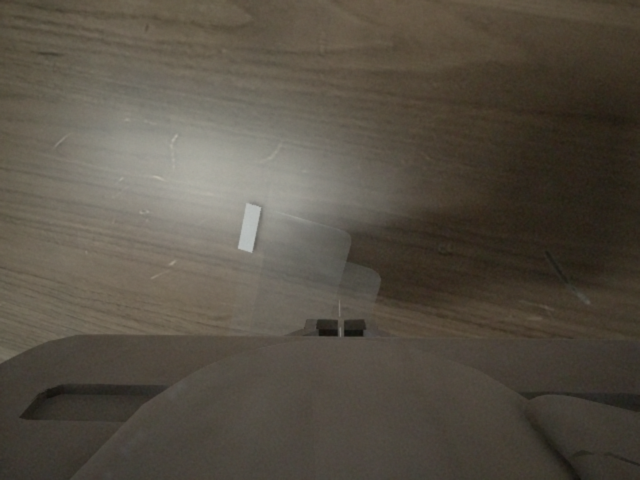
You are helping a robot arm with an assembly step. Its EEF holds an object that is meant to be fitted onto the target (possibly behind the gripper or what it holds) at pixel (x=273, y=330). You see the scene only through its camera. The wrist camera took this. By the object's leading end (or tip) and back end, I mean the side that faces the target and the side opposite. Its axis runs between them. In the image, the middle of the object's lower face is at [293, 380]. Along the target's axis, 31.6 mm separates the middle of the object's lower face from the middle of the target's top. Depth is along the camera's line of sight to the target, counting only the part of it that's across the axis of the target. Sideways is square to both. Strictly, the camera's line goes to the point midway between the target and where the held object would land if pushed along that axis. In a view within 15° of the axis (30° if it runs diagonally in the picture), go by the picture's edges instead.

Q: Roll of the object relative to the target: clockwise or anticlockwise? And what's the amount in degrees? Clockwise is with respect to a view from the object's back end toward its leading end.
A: Anticlockwise, 0.8°
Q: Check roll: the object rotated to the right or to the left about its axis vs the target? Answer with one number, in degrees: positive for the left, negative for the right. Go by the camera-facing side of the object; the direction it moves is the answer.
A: 0.8
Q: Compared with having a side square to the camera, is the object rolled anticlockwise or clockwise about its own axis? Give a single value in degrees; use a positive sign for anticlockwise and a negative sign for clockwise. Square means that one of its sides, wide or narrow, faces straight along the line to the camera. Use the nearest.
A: 11.2
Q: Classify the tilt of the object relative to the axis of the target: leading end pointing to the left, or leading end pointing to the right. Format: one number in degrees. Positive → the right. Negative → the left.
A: 4.5
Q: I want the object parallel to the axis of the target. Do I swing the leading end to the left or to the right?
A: Left
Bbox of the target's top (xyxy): [210, 202, 354, 437]
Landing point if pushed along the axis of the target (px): [305, 348]
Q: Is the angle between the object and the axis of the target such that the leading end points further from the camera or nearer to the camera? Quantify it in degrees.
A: Further, 1.0°
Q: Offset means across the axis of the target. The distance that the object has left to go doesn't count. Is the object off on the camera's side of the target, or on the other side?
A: the other side
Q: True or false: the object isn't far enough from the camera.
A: False
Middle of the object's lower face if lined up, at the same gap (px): [257, 360]
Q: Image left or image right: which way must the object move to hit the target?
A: Image left
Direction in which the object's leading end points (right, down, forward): [0.24, -0.25, 0.94]
